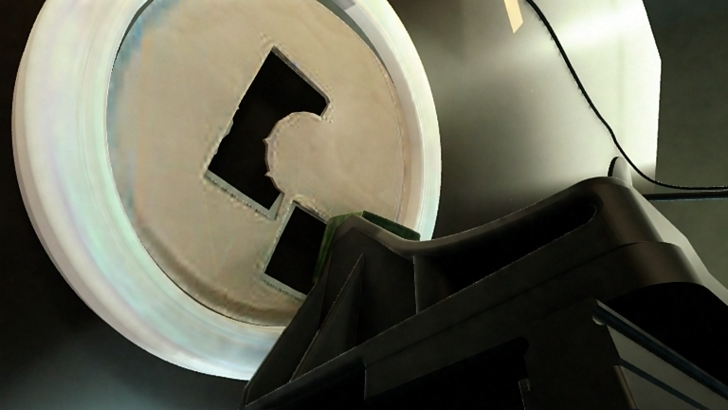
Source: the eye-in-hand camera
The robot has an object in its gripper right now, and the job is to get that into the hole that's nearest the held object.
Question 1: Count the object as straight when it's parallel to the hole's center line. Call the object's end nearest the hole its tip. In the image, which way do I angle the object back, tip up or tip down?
Tip up

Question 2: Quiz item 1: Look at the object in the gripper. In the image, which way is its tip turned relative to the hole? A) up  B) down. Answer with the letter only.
B

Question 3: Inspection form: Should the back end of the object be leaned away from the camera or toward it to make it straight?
The back end should be leaned 13° away from the camera.

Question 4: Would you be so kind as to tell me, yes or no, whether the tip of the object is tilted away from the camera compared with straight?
Yes

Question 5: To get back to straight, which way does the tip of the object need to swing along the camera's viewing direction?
Toward the camera

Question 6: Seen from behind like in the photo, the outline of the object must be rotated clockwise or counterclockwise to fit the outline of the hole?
clockwise

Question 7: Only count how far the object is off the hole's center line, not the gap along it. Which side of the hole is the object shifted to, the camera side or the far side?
The far side, 17.7 mm.

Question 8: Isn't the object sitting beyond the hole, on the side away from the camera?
Yes
